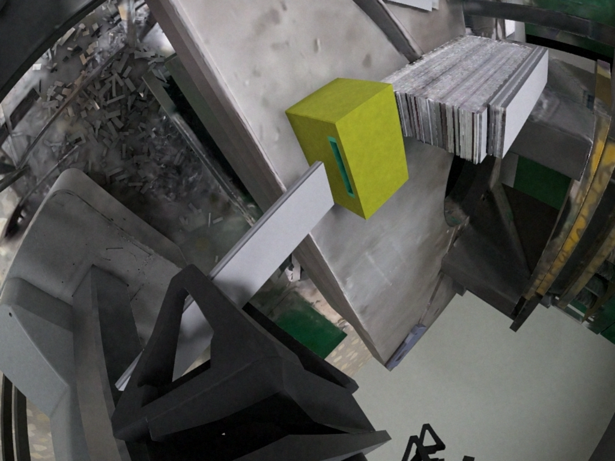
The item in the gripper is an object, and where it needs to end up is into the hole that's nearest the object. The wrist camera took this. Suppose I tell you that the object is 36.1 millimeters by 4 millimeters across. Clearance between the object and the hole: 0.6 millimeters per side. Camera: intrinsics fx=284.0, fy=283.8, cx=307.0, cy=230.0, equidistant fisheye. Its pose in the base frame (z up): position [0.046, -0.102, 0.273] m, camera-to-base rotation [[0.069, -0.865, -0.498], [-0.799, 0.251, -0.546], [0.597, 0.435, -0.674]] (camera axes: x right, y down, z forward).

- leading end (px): [326, 183]
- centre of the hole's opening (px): [342, 169]
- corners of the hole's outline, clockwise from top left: [329, 140], [336, 142], [353, 194], [347, 191]
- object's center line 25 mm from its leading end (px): [296, 215]
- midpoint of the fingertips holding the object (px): [209, 289]
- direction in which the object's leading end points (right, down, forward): [0.64, -0.72, 0.26]
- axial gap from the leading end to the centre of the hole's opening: 11.2 mm
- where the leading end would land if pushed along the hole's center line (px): [340, 171]
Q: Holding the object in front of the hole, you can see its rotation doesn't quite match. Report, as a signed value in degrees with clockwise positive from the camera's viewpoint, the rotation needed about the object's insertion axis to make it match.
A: -12 degrees
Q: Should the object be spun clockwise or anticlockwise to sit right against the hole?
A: anticlockwise
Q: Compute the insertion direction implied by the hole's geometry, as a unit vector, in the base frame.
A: [0.50, -0.86, 0.00]
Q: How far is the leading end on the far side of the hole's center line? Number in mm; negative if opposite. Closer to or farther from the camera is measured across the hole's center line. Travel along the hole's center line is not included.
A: 4.3
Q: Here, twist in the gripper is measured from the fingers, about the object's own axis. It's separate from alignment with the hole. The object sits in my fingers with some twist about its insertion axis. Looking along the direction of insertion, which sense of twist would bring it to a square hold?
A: Counterclockwise
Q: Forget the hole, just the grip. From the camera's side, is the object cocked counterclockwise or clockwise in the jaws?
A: clockwise
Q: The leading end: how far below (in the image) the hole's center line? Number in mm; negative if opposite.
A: 0.5
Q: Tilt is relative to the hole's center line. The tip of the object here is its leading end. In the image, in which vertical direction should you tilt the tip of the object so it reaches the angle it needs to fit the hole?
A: Down
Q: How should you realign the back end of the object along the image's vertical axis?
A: Tilt it up
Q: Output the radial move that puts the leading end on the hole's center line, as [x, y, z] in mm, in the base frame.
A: [2.8, 1.6, 2.9]
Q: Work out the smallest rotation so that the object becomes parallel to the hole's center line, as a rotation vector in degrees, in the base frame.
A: [-5, -3, -3]
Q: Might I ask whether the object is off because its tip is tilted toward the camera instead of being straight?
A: No
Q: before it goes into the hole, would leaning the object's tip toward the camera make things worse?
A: no
